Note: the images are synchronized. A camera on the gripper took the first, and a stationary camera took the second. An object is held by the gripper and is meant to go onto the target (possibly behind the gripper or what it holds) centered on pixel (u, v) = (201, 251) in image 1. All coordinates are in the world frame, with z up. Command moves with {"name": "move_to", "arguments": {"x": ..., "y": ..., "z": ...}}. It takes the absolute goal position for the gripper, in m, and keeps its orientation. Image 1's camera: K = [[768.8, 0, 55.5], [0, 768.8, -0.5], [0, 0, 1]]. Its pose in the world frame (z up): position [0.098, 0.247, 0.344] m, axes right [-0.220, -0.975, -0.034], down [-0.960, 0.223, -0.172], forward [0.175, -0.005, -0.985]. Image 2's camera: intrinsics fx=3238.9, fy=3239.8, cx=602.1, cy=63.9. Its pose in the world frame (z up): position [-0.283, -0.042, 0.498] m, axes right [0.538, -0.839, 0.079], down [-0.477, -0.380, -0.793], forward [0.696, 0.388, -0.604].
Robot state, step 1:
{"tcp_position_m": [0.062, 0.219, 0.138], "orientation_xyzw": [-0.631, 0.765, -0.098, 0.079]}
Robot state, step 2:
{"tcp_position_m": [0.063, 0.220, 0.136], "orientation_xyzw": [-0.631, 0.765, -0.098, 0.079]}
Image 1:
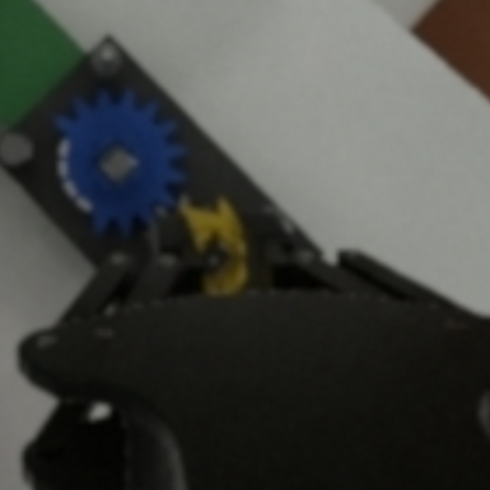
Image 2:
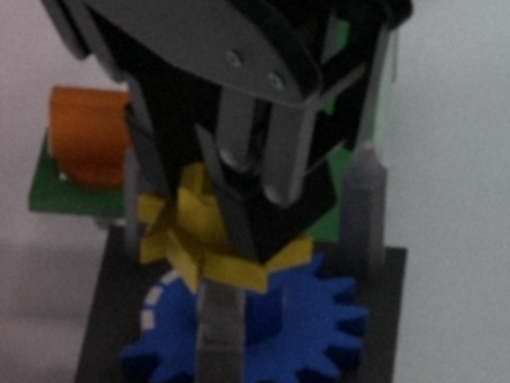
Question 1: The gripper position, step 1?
[0.062, 0.219, 0.138]

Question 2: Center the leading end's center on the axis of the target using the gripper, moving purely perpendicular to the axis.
{"name": "move_to", "arguments": {"x": 0.063, "y": 0.220, "z": 0.136}}

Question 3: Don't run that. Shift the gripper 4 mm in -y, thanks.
{"name": "move_to", "arguments": {"x": 0.063, "y": 0.216, "z": 0.136}}
